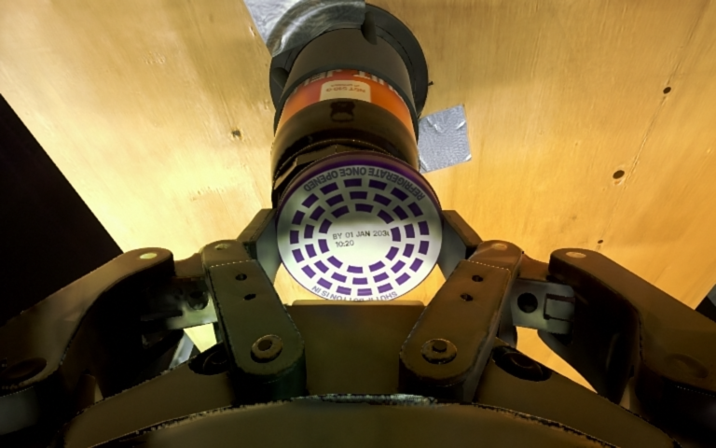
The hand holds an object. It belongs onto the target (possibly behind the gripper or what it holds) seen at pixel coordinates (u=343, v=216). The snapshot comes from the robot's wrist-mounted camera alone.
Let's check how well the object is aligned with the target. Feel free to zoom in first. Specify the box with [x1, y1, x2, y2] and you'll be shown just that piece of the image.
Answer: [220, 60, 570, 410]
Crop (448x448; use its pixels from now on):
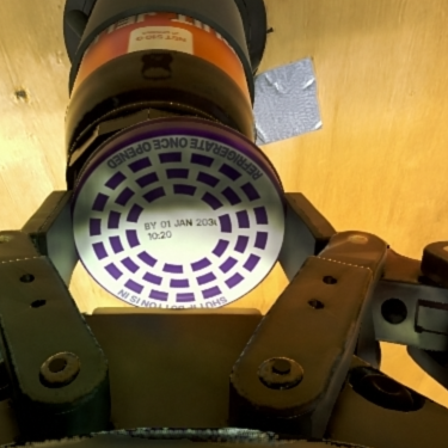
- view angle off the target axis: 41 deg

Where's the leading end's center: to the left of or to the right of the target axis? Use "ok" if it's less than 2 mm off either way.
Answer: right
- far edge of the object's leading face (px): (176, 298)

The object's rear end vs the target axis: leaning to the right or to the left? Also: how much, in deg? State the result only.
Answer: left, 1 deg

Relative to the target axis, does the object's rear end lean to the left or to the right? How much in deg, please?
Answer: left, 1 deg
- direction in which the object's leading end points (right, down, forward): [0.01, -0.51, 0.86]

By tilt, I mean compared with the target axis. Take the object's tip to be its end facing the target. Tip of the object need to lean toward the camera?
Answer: Yes

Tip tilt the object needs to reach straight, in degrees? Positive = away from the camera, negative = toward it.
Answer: -11°
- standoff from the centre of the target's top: 7 mm
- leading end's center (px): (178, 217)
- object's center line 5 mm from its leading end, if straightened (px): (178, 228)

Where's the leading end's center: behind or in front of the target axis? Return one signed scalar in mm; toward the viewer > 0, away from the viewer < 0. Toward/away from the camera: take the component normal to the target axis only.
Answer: -1
